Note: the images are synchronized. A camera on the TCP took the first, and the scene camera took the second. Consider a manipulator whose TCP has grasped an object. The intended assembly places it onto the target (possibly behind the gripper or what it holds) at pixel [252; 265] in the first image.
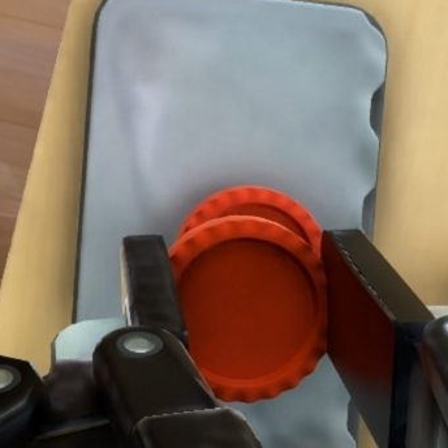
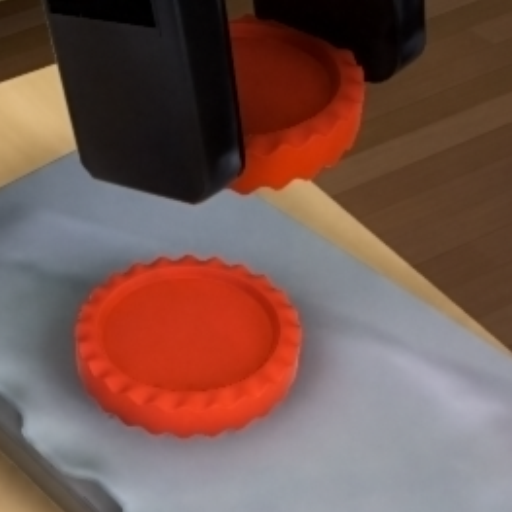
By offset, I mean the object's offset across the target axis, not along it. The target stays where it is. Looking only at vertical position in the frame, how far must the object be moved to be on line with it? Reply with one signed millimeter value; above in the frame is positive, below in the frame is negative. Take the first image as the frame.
+1.8 mm

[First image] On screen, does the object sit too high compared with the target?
No

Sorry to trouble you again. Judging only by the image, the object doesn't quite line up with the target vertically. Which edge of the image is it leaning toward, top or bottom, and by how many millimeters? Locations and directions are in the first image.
Bottom, 1.8 mm

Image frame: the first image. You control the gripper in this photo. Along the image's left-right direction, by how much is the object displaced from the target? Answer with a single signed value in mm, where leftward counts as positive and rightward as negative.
+8.2 mm

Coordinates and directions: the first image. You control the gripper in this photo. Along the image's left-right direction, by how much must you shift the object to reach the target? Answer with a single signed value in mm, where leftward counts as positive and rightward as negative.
-8.2 mm

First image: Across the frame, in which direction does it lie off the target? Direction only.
left
